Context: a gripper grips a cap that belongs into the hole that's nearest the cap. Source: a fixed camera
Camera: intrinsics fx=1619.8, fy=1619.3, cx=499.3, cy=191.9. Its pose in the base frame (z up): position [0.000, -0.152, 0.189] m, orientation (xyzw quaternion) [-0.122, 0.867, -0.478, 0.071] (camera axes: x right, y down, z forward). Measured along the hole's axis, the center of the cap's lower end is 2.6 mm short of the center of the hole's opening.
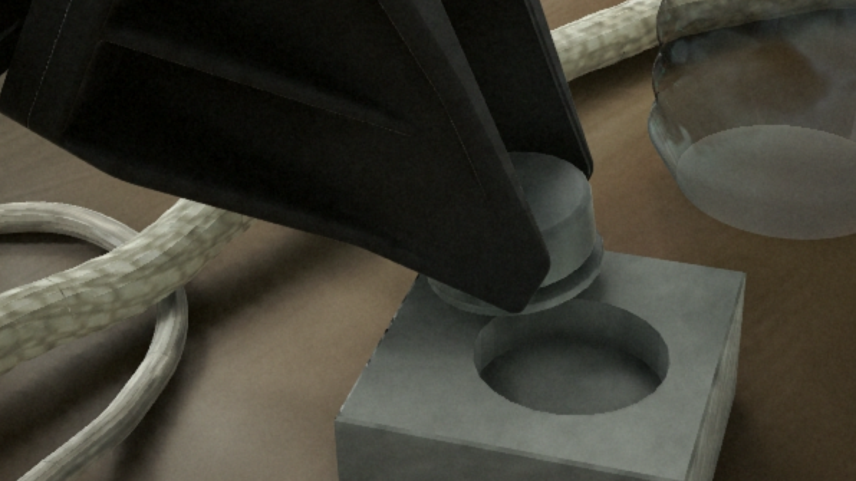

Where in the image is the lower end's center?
(515, 261)

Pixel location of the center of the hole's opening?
(571, 354)

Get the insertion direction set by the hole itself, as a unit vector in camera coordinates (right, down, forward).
[0.01, 0.85, 0.53]

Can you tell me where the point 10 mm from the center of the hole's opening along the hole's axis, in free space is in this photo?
(572, 304)

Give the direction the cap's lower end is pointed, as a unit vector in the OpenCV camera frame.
[0.14, 0.81, 0.56]

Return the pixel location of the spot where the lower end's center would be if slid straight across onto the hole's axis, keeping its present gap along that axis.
(571, 341)

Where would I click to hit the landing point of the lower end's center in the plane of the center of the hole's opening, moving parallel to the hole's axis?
(515, 274)

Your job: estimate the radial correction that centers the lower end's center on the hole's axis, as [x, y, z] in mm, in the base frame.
[-14.7, 19.1, 0.0]

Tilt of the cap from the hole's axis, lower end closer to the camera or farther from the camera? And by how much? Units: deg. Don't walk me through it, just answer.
2.7 deg farther

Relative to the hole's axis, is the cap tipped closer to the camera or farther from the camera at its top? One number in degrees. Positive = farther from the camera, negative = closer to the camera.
-2.7

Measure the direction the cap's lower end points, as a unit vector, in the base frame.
[-0.12, -0.08, -0.99]

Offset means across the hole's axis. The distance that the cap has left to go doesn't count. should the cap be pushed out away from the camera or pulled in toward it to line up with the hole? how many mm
pulled in toward the camera, 22 mm

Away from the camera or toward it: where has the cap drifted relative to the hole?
Away from it

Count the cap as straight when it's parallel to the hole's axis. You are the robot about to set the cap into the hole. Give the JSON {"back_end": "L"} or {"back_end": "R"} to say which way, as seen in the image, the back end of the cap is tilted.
{"back_end": "L"}

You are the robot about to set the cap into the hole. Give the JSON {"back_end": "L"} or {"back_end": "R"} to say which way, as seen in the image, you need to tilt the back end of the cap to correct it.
{"back_end": "R"}

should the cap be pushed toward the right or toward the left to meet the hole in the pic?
toward the right

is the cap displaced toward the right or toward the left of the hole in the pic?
toward the left

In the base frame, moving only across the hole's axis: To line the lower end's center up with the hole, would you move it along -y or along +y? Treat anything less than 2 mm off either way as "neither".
+y
